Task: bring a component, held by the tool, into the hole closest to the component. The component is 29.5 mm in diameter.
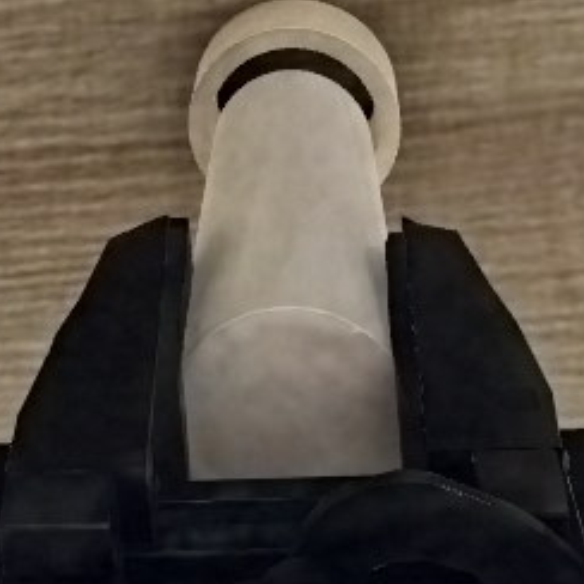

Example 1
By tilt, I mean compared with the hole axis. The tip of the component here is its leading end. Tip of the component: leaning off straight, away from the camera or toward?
Away
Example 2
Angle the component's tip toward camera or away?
toward
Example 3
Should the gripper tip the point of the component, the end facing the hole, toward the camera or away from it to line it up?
Toward the camera
